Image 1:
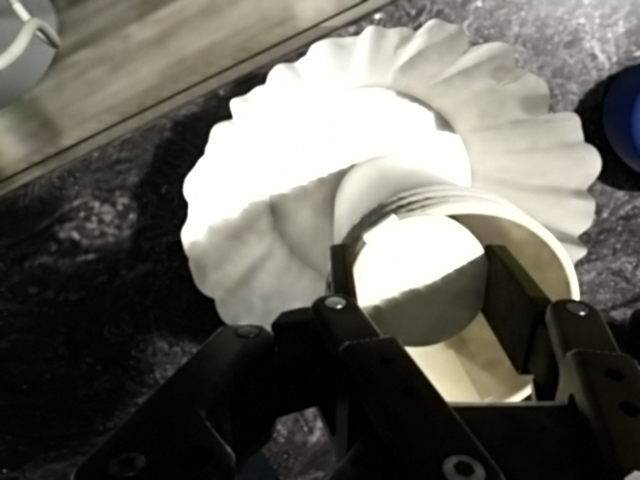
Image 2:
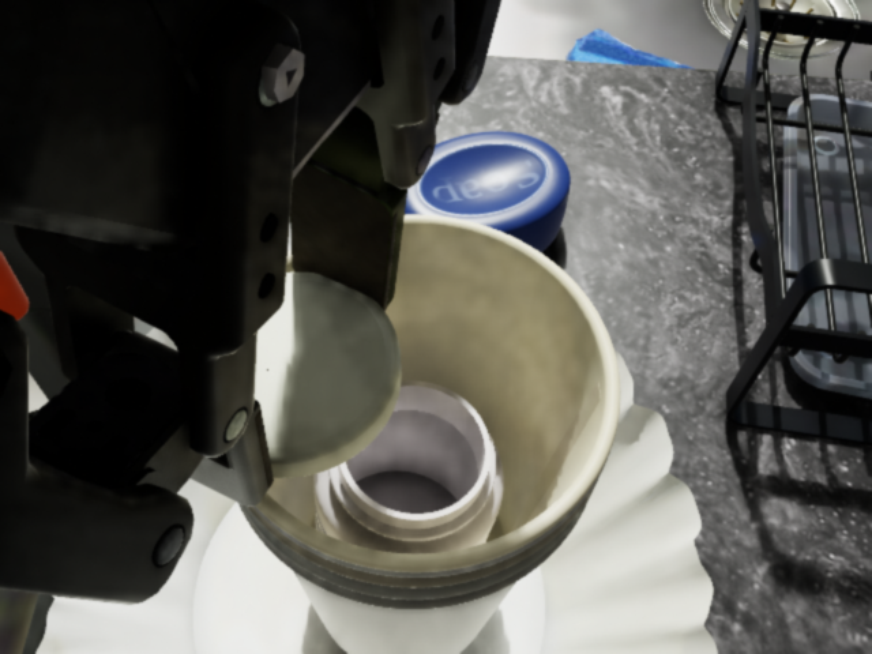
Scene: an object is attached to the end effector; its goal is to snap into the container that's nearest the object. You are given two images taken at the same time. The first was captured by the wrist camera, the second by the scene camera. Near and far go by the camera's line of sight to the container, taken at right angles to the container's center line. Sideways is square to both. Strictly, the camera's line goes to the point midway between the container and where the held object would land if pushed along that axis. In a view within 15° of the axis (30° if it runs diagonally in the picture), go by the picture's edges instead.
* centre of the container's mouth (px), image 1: [456, 324]
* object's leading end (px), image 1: [415, 276]
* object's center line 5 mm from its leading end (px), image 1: [418, 282]
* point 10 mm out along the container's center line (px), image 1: [465, 339]
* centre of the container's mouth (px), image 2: [417, 368]
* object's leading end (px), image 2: [293, 379]
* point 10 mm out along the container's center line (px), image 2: [418, 342]
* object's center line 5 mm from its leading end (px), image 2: [290, 366]
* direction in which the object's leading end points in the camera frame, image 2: [0.02, 0.55, 0.83]
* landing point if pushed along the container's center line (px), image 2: [295, 387]
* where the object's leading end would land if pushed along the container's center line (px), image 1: [413, 272]
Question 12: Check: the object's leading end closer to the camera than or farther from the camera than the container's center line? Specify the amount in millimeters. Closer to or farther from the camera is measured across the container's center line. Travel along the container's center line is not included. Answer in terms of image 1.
25.0 mm closer
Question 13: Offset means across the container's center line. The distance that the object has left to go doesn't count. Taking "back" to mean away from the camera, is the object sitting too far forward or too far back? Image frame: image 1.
too far forward
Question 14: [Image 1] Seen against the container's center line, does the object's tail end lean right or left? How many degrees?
0.2 degrees left
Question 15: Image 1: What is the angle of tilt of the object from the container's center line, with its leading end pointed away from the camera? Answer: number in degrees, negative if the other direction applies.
3.2
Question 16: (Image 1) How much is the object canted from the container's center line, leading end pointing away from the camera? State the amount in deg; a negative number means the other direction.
3.2
